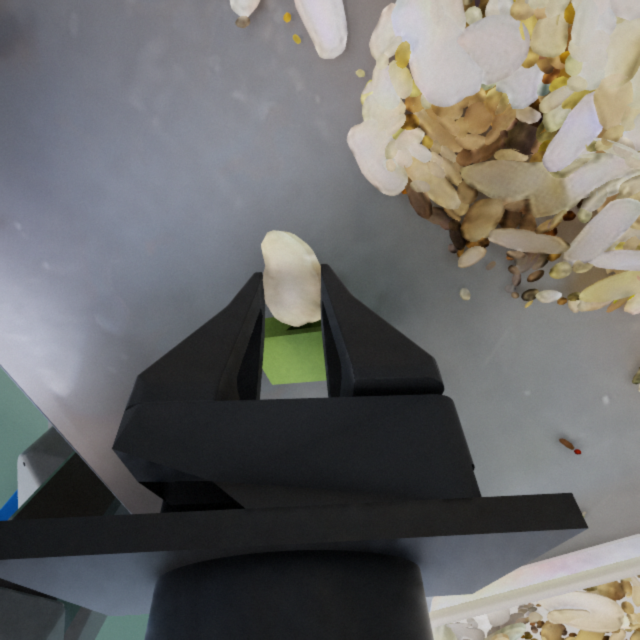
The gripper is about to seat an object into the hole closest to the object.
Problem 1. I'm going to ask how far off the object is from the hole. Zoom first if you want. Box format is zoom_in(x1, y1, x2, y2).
zoom_in(230, 230, 390, 390)
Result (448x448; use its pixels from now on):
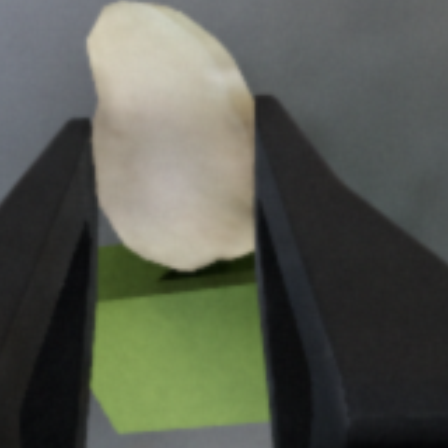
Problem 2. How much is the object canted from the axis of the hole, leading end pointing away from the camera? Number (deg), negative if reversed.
5.8
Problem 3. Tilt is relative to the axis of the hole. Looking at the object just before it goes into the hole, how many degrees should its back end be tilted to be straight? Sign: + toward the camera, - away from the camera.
-5.8°
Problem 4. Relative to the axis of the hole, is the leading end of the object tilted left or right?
Left
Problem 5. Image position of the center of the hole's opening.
x=236, y=265
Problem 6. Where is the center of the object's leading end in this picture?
x=196, y=267
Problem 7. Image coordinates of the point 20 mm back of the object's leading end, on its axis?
x=177, y=169
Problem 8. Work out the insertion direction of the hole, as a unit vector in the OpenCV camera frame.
[0.28, 0.71, 0.65]
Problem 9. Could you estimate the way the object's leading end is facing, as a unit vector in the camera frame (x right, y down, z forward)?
[0.10, 0.70, 0.70]
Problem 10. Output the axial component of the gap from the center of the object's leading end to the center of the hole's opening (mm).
2.0
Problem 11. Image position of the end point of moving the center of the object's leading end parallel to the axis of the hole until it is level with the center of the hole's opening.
x=200, y=276
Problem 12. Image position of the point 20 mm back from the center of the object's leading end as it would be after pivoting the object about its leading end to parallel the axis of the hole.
x=151, y=169
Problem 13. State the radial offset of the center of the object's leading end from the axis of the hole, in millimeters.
5.9
